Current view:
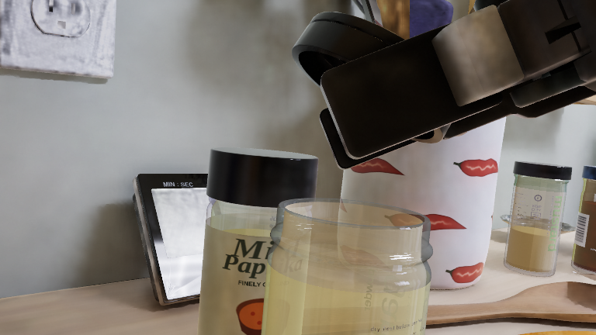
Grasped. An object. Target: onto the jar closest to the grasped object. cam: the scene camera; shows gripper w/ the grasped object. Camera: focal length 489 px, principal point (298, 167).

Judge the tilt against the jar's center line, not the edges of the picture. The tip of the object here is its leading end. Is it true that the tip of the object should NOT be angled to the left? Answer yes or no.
yes

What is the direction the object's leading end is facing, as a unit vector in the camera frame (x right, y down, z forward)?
[-0.53, 0.85, -0.06]

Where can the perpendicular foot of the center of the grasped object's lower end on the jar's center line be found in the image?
(364, 97)

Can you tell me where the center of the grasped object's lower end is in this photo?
(364, 97)

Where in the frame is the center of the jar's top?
(353, 210)

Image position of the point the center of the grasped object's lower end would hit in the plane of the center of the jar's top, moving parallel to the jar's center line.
(352, 210)

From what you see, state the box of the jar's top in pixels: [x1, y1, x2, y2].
[277, 197, 430, 227]

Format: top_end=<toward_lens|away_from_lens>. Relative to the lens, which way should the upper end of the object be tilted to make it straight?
top_end=toward_lens

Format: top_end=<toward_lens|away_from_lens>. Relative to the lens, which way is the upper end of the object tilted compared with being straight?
top_end=away_from_lens

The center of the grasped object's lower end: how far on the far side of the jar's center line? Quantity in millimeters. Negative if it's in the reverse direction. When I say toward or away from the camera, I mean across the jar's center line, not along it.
-0.1

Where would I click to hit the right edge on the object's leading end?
(441, 141)

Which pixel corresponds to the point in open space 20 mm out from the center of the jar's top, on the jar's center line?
(360, 143)

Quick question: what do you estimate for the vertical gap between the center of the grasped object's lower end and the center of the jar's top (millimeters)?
33.3 mm
